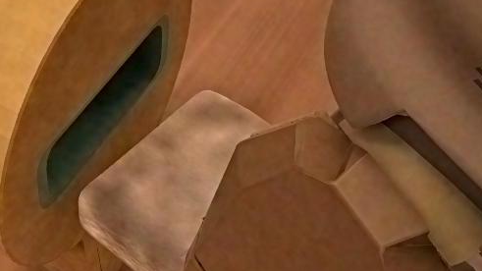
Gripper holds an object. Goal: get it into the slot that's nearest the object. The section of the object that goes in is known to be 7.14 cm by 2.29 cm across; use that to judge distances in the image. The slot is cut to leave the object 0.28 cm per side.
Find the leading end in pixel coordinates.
[142, 149]
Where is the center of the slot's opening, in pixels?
[108, 107]
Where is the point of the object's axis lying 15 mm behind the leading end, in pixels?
[174, 173]
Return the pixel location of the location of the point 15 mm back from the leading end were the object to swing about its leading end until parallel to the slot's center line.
[179, 167]
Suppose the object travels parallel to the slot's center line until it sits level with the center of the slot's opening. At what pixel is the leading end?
[104, 131]
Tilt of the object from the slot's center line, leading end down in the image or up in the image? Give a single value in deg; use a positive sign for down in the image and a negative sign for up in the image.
-10
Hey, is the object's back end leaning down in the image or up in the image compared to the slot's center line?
Down
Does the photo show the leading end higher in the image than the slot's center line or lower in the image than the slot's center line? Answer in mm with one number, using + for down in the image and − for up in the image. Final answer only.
+8.5
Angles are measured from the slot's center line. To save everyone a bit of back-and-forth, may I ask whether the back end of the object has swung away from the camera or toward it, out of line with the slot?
Toward
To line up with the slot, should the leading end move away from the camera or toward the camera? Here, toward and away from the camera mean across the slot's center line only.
Toward
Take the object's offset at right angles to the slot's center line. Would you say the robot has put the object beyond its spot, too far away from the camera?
Yes
